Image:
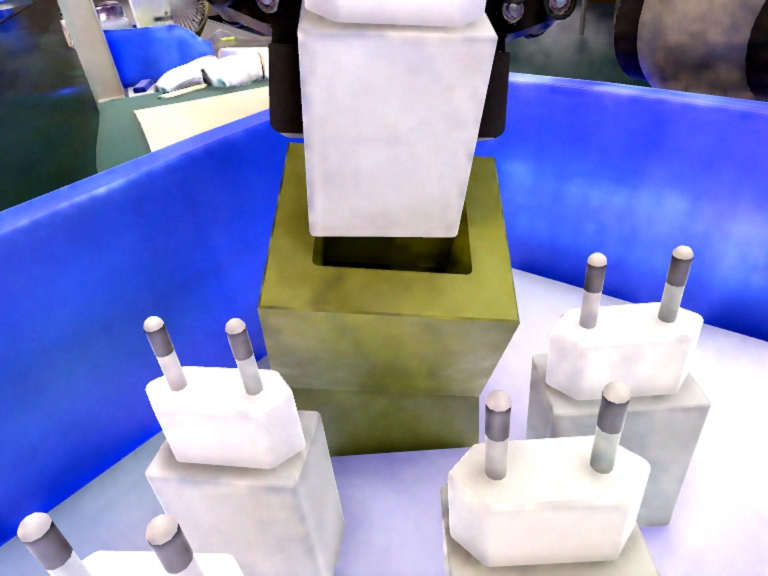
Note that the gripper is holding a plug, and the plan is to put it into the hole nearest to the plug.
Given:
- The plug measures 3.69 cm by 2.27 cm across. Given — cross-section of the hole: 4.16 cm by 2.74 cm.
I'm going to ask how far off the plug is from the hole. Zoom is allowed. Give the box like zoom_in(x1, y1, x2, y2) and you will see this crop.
zoom_in(180, 0, 550, 370)
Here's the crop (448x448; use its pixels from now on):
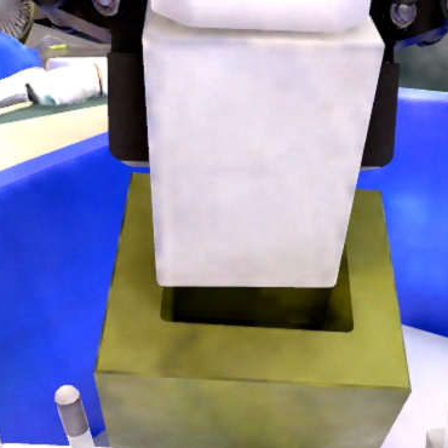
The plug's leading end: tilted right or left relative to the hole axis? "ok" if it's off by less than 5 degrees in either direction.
ok
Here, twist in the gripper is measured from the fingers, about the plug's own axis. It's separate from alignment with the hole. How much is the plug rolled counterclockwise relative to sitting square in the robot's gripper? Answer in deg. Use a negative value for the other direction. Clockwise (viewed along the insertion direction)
0
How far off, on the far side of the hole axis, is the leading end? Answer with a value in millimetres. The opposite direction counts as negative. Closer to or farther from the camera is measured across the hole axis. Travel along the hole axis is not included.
0.6
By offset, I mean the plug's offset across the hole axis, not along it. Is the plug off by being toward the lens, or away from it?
Away from the lens, 0.6 mm.
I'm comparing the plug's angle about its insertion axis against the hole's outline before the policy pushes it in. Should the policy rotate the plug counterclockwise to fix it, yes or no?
No.
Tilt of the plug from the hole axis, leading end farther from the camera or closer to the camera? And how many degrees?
closer, 9 degrees
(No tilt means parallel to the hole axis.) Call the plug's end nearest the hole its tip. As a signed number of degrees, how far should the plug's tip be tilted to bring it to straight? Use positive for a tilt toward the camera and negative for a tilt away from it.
-9°
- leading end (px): (244, 254)
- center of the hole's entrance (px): (258, 278)
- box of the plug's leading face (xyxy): [156, 222, 336, 289]
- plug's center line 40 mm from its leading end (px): (257, 68)
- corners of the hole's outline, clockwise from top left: (170, 228), (345, 240), (354, 333), (159, 321)
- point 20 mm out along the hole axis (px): (267, 211)
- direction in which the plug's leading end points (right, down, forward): [-0.06, 0.69, 0.72]
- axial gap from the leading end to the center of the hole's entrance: 6.5 mm
